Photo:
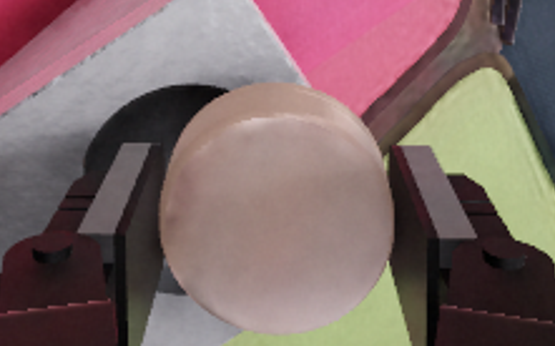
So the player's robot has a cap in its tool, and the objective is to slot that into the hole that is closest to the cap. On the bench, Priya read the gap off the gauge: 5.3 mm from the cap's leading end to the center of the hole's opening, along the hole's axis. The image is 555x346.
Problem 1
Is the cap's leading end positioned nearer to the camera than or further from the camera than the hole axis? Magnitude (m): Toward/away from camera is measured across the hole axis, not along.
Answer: nearer, 0.0001 m
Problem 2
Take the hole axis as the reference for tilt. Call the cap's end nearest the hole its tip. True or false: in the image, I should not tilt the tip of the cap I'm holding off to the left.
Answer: False
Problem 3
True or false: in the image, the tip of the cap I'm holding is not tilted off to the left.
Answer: True
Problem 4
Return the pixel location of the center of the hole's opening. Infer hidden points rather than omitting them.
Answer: x=189, y=191
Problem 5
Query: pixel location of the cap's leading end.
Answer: x=276, y=187
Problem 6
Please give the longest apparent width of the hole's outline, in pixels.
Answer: 221 px
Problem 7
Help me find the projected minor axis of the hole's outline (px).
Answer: 209 px
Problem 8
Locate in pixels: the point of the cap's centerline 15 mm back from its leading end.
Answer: x=275, y=224
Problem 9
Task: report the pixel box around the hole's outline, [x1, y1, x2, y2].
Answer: [78, 83, 299, 295]
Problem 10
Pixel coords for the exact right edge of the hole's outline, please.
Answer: x=297, y=172
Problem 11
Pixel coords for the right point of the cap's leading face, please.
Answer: x=386, y=174
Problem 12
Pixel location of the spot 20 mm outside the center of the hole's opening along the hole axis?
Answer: x=191, y=240
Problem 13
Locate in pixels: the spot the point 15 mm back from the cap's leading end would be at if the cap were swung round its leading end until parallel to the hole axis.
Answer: x=287, y=224
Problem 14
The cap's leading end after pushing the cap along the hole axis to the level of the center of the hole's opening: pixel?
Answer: x=273, y=175
